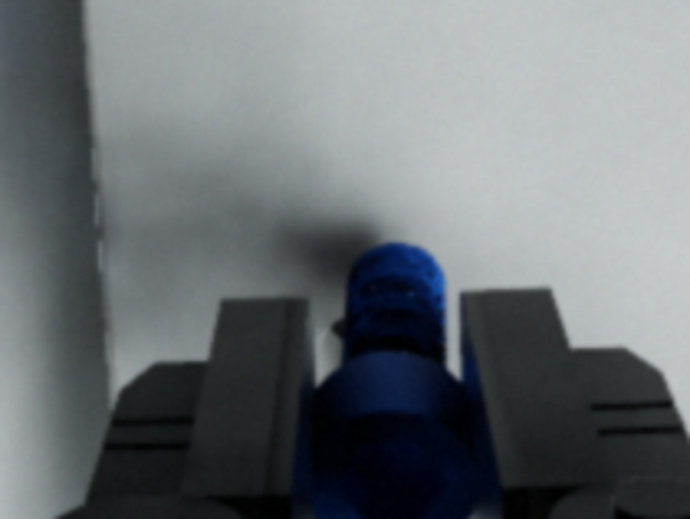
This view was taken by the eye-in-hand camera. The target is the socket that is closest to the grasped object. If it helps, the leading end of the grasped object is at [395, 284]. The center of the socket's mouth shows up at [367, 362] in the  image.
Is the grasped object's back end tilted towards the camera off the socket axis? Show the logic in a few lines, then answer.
If it were straight, the grasped object would be seen about 21° from end-on
It's seen about 30° from end-on
Its back end leans 30 - 21 = 9° away from the camera, so its leading end points towards the camera
=> No
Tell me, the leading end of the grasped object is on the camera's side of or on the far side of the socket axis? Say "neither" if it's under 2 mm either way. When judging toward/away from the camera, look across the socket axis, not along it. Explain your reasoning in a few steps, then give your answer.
Leading end at [395, 284], socket at [367, 362]
Gap along the axis ≈ 3.7 mm
Pushed straight in, it lands at [396, 268]
Its miss has a component of 95.5 px towards the camera
Scale that way ≈ 10.88 px/mm
Offset = 95.5 / 10.88 = 8.8 mm
=> Camera's side
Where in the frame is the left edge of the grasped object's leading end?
[346, 281]
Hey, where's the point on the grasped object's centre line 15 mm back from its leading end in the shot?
[393, 383]
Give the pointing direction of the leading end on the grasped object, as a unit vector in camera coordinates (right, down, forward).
[0.06, -0.40, 0.91]
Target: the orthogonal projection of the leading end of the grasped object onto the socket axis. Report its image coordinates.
[365, 379]
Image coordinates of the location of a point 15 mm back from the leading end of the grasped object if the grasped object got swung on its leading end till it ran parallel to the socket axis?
[393, 353]
